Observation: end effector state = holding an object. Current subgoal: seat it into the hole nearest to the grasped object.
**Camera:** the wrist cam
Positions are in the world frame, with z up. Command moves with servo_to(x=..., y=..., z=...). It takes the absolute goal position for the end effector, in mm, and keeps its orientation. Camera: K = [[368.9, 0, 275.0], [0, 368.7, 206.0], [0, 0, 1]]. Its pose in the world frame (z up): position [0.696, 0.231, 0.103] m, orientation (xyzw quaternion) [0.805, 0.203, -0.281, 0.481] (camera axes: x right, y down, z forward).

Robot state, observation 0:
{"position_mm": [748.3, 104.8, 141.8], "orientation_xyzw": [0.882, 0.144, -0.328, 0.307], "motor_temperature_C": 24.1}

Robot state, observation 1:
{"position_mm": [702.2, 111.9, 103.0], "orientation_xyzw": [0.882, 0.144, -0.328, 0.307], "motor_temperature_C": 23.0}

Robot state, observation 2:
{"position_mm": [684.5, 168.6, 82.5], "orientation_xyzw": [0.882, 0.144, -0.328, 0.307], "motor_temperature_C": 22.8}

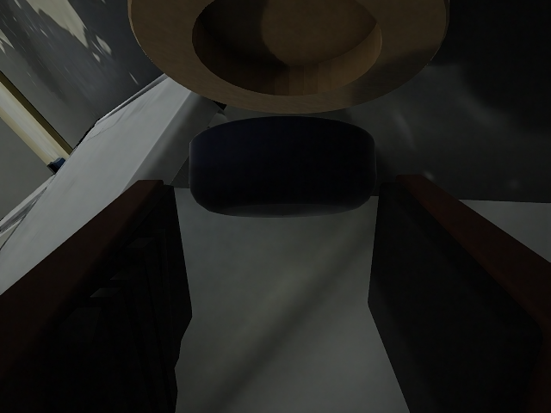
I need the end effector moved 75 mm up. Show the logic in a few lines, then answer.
Now at [684.5, 168.6, 82.5]
Move by [0.0, 0.0, 75.0]
x: 684.5 + 0.0 = 684.5
y: 168.6 + 0.0 = 168.6
z: 82.5 + 75.0 = 157.5
So: servo_to(x=684.5, y=168.6, z=157.5)
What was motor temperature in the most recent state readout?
22.8 C
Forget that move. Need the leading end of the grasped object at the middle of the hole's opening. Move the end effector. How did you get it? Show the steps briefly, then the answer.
Now at [684.5, 168.6, 82.5]
Move by [-10.6, 7.2, -13.1]
x: 684.5 - 10.6 = 673.9
y: 168.6 + 7.2 = 175.8
z: 82.5 - 13.1 = 69.4
So: servo_to(x=673.9, y=175.8, z=69.4)
